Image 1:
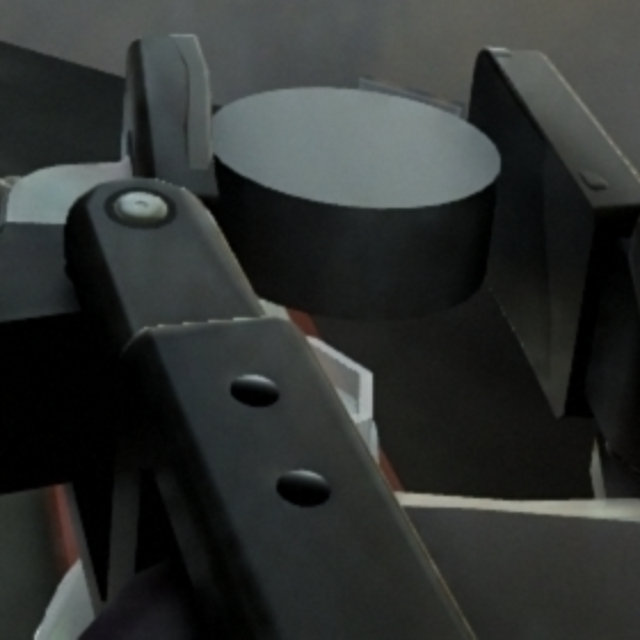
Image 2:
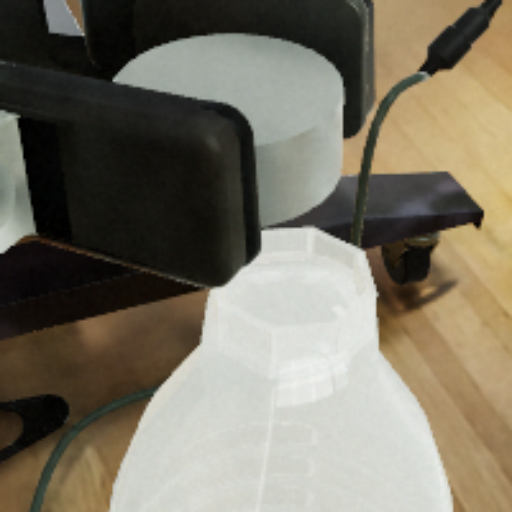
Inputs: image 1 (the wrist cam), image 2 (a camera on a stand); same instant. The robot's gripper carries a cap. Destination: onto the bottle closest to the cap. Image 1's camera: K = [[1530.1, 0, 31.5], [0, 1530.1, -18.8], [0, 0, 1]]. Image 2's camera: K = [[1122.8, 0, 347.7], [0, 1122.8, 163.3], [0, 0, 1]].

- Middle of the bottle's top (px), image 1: (269, 380)
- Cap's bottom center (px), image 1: (340, 247)
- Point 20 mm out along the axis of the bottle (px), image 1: (282, 218)
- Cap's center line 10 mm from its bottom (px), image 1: (349, 160)
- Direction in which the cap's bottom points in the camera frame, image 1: [-0.02, 0.95, 0.32]
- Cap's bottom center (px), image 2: (231, 164)
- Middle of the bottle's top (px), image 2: (293, 277)
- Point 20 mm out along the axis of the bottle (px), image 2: (298, 164)
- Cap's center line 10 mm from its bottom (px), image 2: (228, 99)
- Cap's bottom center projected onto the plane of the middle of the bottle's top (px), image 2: (230, 281)
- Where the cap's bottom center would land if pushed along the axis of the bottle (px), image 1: (324, 419)
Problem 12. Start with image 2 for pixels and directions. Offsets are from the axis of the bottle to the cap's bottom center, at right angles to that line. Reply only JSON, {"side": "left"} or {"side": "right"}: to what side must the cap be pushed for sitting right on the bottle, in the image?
{"side": "right"}
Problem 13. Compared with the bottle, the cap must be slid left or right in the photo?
Right
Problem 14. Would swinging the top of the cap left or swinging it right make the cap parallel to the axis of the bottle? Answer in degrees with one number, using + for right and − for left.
2
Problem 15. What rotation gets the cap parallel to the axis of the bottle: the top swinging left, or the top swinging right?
Right
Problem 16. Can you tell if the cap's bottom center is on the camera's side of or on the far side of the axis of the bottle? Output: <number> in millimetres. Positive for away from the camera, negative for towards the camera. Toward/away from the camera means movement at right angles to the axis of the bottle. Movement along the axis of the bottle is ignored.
-1.2
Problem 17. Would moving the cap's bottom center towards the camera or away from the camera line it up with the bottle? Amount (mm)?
Away, 1.2 mm
